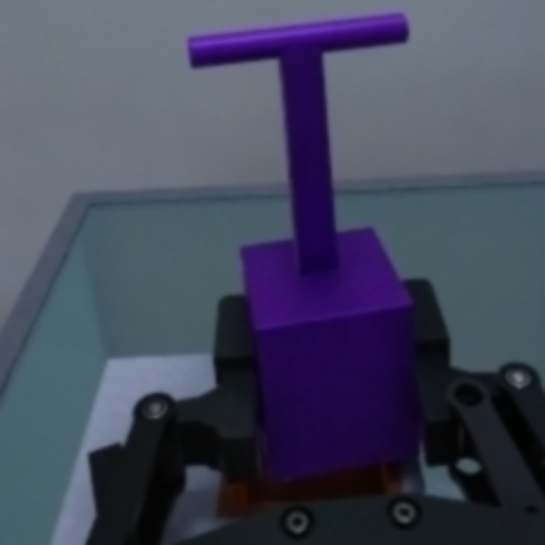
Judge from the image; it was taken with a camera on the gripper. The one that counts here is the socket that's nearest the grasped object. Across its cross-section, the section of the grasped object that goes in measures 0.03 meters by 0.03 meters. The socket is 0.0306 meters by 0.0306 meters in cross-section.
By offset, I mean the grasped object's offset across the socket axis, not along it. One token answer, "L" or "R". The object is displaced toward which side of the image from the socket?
R
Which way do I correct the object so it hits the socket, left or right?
left
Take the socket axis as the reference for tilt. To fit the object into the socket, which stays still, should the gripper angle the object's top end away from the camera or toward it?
Angle the top end 7 degrees toward the camera.
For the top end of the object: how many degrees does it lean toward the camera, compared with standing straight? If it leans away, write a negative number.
-7°
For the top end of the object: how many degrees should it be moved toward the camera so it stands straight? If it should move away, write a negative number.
+7°
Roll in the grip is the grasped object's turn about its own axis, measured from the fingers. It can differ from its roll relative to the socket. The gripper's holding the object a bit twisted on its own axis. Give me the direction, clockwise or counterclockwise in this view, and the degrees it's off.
Counterclockwise, 7°
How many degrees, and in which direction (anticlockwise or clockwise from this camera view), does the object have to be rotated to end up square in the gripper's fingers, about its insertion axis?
7°, clockwise
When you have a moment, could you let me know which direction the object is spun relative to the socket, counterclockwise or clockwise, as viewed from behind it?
Counterclockwise
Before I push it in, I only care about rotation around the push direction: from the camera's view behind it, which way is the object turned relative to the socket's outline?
Counterclockwise
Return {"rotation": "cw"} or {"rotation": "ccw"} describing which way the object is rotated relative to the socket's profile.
{"rotation": "ccw"}
